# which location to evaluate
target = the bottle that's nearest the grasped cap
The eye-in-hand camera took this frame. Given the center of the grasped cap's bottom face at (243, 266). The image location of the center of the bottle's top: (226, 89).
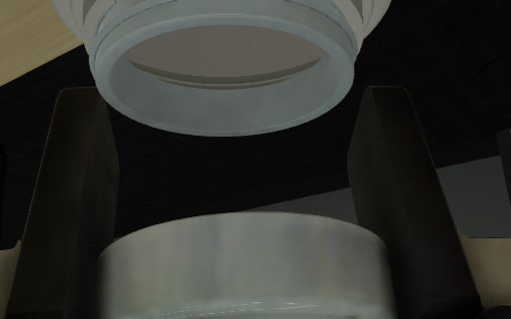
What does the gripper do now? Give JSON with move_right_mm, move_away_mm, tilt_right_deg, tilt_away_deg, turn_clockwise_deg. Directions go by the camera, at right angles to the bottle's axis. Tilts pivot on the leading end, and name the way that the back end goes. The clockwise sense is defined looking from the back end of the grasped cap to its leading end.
{"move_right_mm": -1.7, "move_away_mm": -12.2, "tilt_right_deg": -1, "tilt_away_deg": 9, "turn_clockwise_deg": 0}
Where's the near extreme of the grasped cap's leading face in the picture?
(243, 210)
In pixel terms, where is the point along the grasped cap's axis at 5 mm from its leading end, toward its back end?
(244, 301)
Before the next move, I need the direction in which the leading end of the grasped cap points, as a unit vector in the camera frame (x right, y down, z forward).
[-0.05, -0.88, 0.48]
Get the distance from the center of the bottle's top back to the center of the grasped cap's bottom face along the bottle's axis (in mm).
22 mm
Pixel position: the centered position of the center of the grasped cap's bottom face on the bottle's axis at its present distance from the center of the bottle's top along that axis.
(229, 250)
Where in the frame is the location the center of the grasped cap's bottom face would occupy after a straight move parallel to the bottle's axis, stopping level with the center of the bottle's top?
(239, 125)
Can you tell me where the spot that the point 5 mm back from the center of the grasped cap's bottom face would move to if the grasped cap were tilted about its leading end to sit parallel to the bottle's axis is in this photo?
(244, 302)
